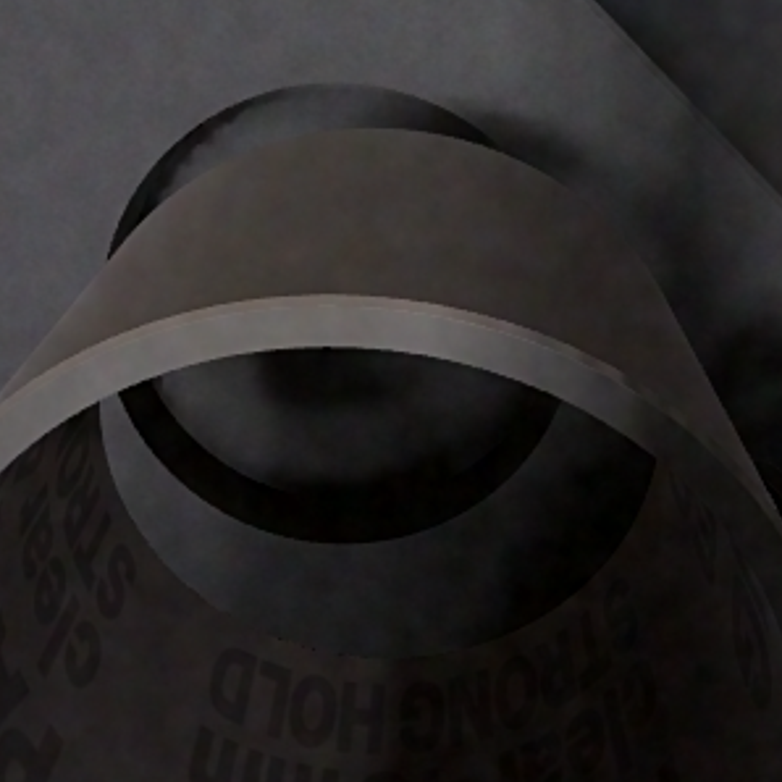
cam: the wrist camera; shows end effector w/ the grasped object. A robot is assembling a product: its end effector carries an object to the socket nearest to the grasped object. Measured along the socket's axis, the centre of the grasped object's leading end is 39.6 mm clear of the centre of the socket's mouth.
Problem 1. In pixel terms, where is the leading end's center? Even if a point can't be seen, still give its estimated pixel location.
(378,425)
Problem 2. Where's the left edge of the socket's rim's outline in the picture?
(104,270)
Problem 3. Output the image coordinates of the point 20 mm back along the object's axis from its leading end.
(367,525)
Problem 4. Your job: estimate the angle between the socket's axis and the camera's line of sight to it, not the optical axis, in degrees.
21 degrees
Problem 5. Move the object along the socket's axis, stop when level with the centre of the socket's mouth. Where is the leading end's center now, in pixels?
(391,321)
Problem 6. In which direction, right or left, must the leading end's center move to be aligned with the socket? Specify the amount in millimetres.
left, 10 mm
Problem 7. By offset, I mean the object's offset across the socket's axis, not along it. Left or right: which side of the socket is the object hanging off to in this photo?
right
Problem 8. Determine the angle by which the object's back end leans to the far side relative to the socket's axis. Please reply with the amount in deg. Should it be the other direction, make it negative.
7
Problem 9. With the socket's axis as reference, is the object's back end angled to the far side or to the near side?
far side
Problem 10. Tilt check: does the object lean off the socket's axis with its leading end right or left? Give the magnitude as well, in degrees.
left, 1 degree
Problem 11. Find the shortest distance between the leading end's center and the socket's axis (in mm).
10 mm
